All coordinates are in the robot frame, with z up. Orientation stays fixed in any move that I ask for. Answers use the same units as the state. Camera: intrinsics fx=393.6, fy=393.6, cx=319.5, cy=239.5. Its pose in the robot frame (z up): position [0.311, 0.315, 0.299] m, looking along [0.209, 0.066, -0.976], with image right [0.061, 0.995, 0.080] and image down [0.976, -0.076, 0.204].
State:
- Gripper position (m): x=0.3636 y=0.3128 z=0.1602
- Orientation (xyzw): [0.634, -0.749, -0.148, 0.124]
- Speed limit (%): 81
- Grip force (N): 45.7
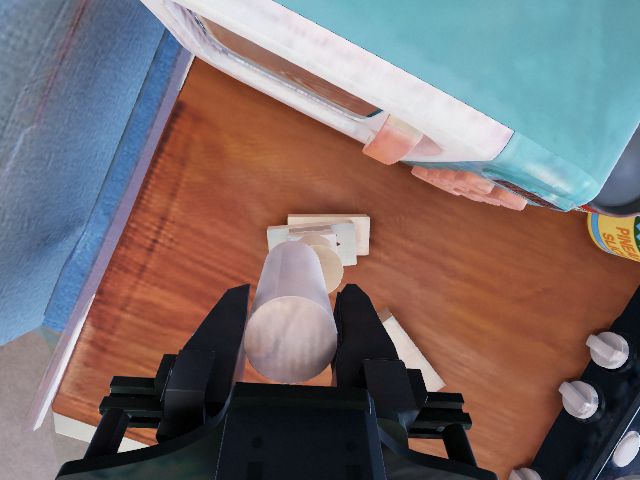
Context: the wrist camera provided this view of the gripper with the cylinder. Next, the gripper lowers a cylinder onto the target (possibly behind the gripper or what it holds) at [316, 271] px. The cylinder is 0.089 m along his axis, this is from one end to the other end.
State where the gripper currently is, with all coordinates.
x=0.3636 y=0.3128 z=0.1602
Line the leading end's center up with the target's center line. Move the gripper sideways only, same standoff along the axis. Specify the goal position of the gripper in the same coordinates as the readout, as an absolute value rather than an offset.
x=0.3677 y=0.3258 z=0.1602
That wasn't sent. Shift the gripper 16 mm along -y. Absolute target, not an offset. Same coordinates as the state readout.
x=0.3636 y=0.2968 z=0.1602
